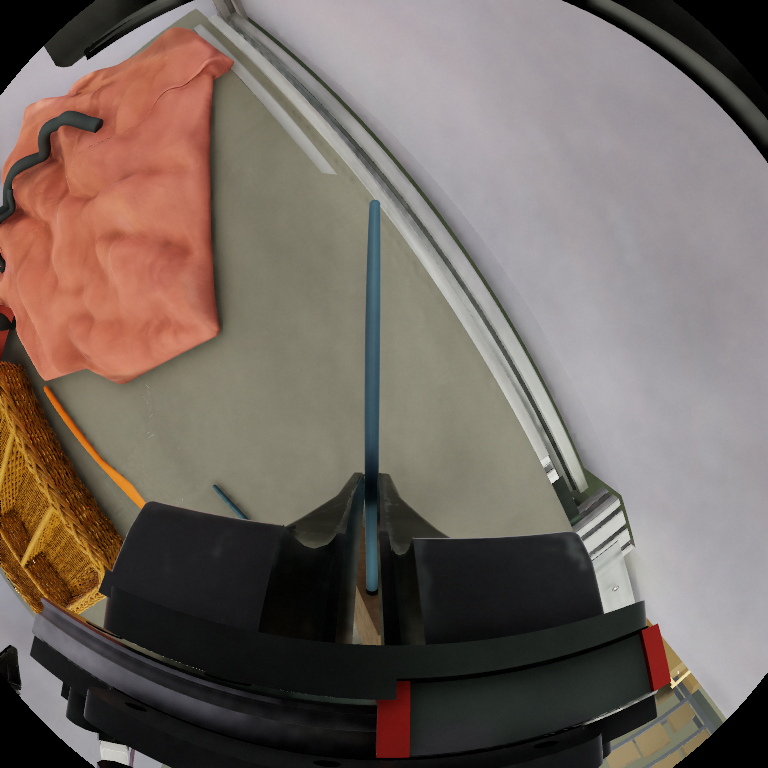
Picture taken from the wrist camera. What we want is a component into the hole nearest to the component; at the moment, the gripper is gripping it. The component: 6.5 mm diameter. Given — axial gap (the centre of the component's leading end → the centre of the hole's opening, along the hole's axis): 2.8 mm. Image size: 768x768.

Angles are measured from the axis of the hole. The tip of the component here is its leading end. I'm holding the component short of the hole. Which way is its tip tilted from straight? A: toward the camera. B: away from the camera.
B

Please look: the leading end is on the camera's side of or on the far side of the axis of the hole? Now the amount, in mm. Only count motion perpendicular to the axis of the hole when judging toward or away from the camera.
0.0 mm

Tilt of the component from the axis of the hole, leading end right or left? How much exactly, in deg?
0 degrees

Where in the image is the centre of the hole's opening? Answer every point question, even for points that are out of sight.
(372, 591)

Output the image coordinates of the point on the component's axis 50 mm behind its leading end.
(371, 533)

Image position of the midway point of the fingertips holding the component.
(371, 471)

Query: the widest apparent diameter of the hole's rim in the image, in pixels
14 px

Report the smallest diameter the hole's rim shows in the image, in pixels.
9 px

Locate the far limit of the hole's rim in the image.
(372, 586)

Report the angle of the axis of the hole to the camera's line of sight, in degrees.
45 degrees

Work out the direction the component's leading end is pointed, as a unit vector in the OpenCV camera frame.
[-0.02, 0.94, 0.35]

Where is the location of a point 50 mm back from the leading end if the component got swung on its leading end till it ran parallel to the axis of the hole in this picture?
(372, 521)

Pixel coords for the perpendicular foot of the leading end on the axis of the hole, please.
(372, 587)

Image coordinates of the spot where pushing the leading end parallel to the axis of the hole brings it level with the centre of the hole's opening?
(371, 591)
